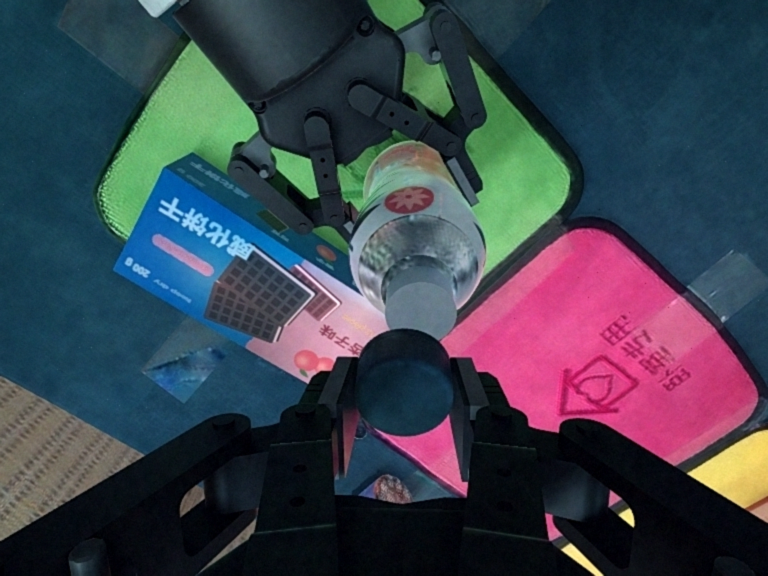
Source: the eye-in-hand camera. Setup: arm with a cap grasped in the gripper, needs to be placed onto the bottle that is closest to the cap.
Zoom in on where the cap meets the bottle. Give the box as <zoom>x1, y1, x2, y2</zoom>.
<zoom>310, 250, 500, 440</zoom>
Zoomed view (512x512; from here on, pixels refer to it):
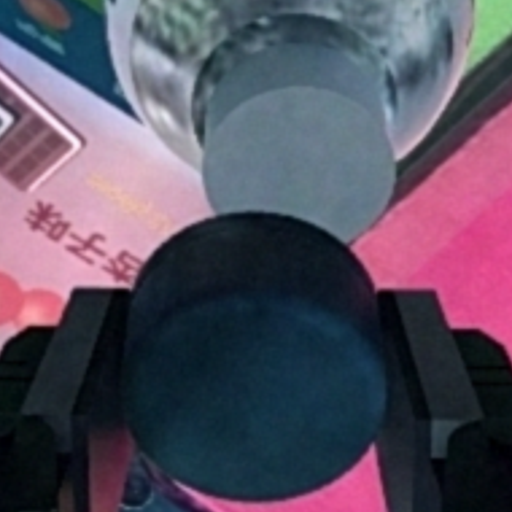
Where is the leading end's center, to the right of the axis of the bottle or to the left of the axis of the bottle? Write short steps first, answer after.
Leading end at [253, 317], bottle at [298, 174]
Gap along the axis ≈ 22.4 mm
Pushed straight on, it lands at [253, 224]
Its miss has a component of 47.2 px to the left
Scale that way ≈ 7.12 px/mm
Offset = 47.2 / 7.12 = 6.6 mm
Answer: left
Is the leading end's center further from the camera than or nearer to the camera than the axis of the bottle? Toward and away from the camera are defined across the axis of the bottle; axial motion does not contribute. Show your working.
Leading end at [253, 317], bottle at [298, 174]
Gap along the axis ≈ 22.4 mm
Pushed straight on, it lands at [253, 224]
Its miss has a component of 49.2 px further from the camera
Scale that way ≈ 6.17 px/mm
Offset = 49.2 / 6.17 = 8.0 mm
Answer: further
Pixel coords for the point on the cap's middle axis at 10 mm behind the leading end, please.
[253, 366]
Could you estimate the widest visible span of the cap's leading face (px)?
252
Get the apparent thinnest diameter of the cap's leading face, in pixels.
206
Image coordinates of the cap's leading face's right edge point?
[380, 314]
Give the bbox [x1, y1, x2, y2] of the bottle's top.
[203, 86, 395, 256]
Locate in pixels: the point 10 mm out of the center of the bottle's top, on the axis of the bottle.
[301, 210]
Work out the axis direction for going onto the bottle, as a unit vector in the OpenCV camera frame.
[0.04, -0.43, 0.90]
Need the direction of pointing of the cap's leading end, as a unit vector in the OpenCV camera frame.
[0.05, -0.44, 0.90]
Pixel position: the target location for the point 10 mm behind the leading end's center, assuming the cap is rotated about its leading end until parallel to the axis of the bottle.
[253, 365]
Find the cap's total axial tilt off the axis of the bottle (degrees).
1
